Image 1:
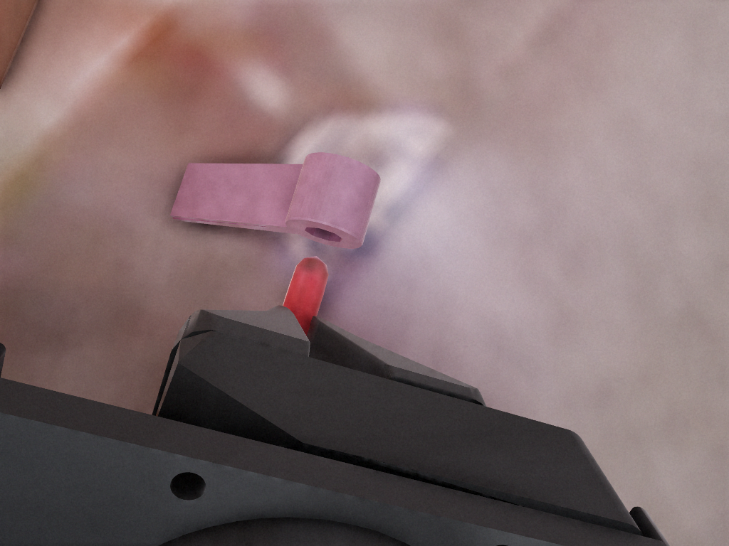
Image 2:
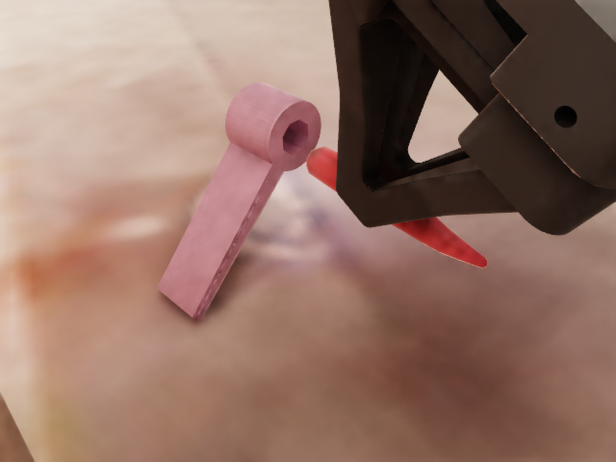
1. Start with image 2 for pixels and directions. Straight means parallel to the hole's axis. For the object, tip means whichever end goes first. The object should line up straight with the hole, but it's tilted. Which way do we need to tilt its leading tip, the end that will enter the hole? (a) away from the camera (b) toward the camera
a
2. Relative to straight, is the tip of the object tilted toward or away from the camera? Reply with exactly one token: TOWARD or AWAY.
TOWARD
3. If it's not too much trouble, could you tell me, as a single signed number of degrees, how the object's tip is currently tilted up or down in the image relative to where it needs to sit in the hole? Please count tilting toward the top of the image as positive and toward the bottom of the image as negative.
+5°
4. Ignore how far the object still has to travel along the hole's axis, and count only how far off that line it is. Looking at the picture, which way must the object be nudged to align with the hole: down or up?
Up
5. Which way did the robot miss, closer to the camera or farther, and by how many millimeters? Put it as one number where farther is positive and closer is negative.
+2.7 mm
